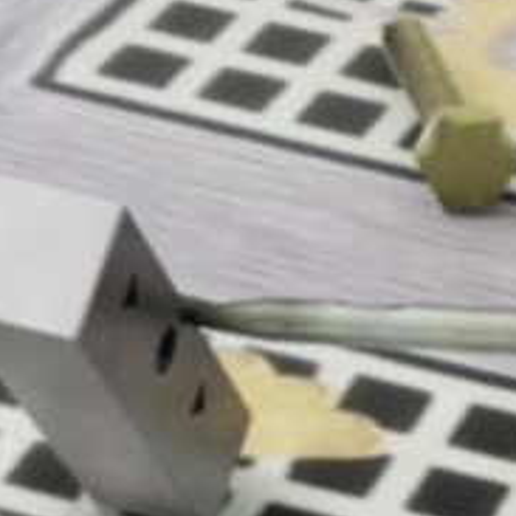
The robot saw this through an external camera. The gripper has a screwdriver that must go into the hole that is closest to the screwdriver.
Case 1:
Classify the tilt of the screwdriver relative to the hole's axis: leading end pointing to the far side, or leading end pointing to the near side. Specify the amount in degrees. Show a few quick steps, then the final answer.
If it were straight, the screwdriver would be seen about 71° from end-on
It's seen about 59° from end-on
Its back end leans 71 - 59 = 12° to the near side, so its leading end points to the far side
So: far side, 12 deg

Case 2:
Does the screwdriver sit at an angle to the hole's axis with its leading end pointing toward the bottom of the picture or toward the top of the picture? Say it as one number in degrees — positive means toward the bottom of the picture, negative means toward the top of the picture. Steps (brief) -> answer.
Leading end at (182, 315)
30 mm back along its center line: (367, 325)
If it were straight, that would be at (378, 363)
The difference has a component of 33.6 px toward the top of the picture
At about 7.14 px/mm, that's 33.6 / 7.14 = 4.7 mm
Its back end leans asin(4.7 / 30) = 9° that way, so its leading end points toward the bottom of the picture
So: 9

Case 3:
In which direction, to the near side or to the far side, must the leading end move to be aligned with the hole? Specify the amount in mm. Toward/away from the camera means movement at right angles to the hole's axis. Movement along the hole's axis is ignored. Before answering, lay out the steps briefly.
Leading end at (182, 315), hole at (166, 350)
Gap along the axis ≈ 0.7 mm
Pushed straight in, it lands at (178, 313)
Its miss has a component of 2.8 px to the far side
Scale that way ≈ 2.25 px/mm
Offset = 2.8 / 2.25 = 1.2 mm
So: near side, 1.2 mm

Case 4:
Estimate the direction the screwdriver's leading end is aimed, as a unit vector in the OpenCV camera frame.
[-0.87, -0.08, 0.49]

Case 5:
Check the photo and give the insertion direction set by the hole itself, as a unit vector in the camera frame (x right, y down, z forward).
[-0.93, -0.24, 0.29]

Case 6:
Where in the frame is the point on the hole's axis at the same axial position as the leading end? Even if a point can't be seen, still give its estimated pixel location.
(170, 351)

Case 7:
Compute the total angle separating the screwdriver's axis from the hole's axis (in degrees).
15 deg
